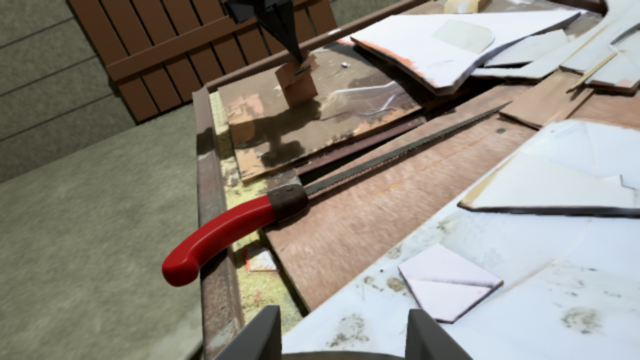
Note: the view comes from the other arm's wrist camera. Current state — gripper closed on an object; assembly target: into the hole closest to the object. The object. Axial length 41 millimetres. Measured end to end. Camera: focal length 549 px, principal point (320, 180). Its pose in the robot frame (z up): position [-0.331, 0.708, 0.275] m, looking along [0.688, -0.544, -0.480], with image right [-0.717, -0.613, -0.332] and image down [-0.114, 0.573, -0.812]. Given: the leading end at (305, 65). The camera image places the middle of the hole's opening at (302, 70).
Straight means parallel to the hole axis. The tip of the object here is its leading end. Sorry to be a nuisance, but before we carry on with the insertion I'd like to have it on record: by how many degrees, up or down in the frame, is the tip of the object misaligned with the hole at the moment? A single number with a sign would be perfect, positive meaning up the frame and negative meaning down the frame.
-11°
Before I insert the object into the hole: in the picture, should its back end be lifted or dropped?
Dropped
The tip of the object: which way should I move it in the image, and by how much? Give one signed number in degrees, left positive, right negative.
4°
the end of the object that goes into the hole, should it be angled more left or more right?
left
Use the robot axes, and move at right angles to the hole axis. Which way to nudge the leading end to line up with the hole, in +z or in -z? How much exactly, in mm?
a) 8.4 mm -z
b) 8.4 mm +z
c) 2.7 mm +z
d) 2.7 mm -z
d
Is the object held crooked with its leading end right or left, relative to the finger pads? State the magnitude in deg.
Left, 15 degrees
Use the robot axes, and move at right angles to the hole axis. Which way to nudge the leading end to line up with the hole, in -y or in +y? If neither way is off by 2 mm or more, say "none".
+y
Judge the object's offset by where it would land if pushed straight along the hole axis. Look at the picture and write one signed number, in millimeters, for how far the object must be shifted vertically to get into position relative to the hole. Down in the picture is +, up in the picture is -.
+5.6 mm
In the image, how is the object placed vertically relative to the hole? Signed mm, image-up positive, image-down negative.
+5.6 mm
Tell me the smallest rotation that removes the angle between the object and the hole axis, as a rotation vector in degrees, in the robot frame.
[-5, -10, -1]
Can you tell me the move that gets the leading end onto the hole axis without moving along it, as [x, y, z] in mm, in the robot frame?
[1.2, 6.1, -2.7]
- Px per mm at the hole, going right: 0.8
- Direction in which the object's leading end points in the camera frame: [-0.22, 0.18, 0.96]
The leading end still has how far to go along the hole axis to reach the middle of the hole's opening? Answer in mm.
Unclear from this far: probably 0 to 58 mm. A closer look would help.
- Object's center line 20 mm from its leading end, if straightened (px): (310, 62)
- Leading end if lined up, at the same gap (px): (302, 70)
